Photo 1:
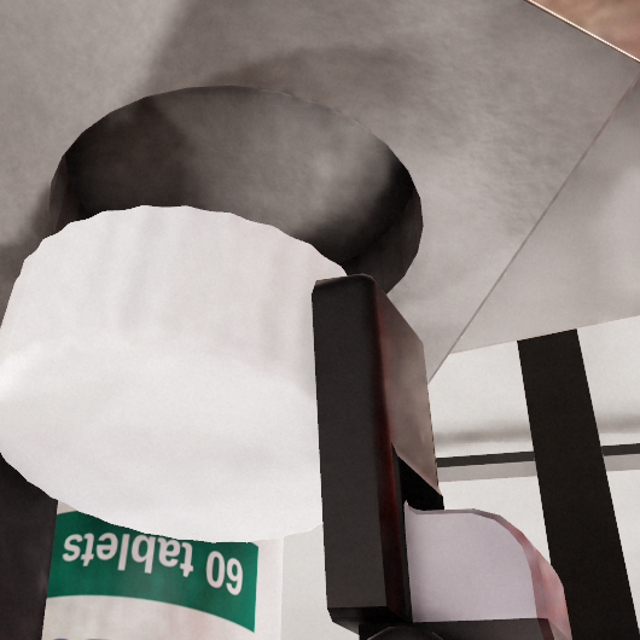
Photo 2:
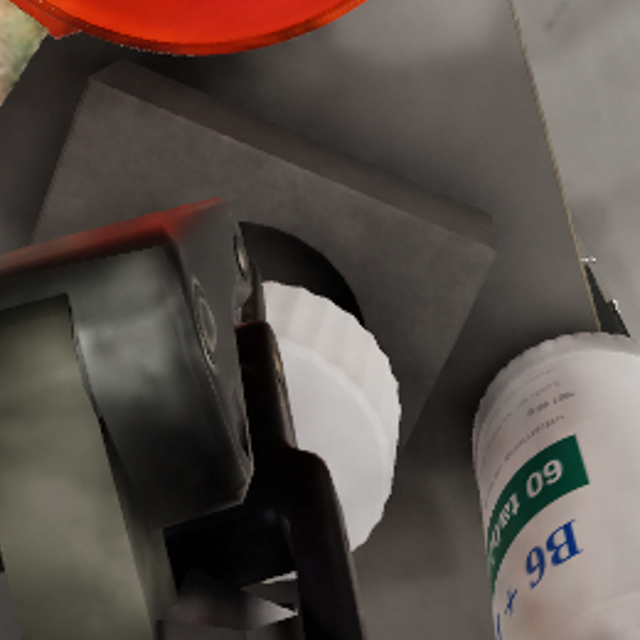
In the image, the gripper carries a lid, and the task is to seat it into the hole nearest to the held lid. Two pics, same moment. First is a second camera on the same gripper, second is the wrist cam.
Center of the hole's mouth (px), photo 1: [232, 230]
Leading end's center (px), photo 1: [193, 332]
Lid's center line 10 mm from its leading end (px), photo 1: [182, 393]
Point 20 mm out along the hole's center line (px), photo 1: [221, 346]
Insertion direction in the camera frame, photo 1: [0.11, -0.73, 0.68]
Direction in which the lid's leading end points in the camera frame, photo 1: [0.16, -0.72, 0.68]
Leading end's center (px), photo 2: [266, 402]
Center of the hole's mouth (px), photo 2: [238, 343]
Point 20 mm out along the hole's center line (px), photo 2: [218, 393]
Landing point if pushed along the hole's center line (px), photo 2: [275, 372]
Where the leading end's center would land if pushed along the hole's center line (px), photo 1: [201, 266]
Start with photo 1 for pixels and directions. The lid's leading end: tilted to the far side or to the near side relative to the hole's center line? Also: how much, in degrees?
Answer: 0°
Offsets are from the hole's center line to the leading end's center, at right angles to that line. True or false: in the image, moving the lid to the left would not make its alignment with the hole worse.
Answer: False
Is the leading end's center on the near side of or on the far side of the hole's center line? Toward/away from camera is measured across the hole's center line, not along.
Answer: Far side
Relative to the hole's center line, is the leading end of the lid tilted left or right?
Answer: Right
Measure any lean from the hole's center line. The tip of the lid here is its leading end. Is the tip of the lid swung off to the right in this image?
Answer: Yes.
